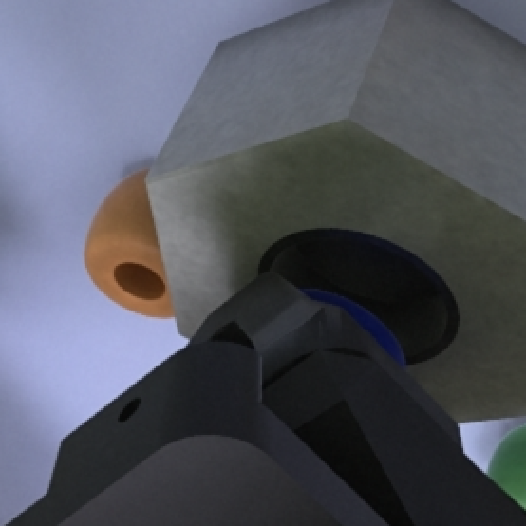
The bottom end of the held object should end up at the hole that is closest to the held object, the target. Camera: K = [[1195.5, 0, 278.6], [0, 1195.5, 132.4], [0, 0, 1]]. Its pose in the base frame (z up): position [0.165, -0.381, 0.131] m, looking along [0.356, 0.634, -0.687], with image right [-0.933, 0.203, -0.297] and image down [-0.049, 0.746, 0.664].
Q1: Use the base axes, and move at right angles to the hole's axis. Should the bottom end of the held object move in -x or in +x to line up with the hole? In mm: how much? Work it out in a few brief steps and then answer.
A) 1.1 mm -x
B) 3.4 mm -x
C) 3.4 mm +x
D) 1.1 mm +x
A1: Move right ≈ 0.8 mm, along [-0.93, 0.36, 0.00]
Move away from the camera ≈ -7.5 mm, along [0.36, 0.93, 0.00]
x: 0.8 × -0.93 + -7.5 × 0.36 = -3.4 mm
So: B

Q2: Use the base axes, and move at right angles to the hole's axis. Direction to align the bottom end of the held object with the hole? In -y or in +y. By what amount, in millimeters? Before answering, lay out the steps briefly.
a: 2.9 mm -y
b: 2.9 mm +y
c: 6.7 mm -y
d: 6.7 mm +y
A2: Move right ≈ 0.8 mm, along [-0.93, 0.36, 0.00]
Move away from the camera ≈ -7.5 mm, along [0.36, 0.93, 0.00]
y: 0.8 × 0.36 + -7.5 × 0.93 = -6.7 mm
So: c

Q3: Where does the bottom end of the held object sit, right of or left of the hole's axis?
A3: Left

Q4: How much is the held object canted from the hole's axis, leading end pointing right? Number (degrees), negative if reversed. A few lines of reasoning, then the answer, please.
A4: Leading end at [339, 334]
10 mm back along its center line: [313, 381]
If it were straight, that would be at [323, 383]
The difference has a component of 9.5 px left
At about 6.25 px/mm, that's 9.5 / 6.25 = 1.5 mm
Its rear end leans asin(1.5 / 10) = 9° that way, so its leading end points right
So: 9

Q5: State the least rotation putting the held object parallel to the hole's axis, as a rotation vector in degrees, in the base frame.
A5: [0, -10, 0]

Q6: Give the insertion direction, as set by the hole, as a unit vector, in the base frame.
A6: [0.00, 0.00, -1.00]

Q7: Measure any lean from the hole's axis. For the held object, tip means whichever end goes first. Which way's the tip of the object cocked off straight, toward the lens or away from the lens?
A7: Toward

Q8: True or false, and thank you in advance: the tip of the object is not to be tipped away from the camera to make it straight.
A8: False

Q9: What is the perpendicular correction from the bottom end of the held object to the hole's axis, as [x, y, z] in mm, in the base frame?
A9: [-3.5, -6.7, 0.0]

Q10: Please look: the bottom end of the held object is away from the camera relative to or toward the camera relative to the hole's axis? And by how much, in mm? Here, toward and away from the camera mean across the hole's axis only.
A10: Away, 7.5 mm

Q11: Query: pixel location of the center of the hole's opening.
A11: [356, 300]

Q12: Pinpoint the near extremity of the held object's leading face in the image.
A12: [351, 294]

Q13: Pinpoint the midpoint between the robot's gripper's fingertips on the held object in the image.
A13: [302, 356]

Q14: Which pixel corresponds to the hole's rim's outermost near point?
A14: [375, 244]

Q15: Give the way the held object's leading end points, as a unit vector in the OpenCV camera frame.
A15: [0.45, -0.65, 0.61]

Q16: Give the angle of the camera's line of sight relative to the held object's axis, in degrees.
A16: 59°

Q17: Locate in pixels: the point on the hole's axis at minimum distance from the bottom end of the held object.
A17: [353, 310]

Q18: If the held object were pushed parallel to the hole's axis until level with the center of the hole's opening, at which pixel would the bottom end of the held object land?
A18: [342, 325]
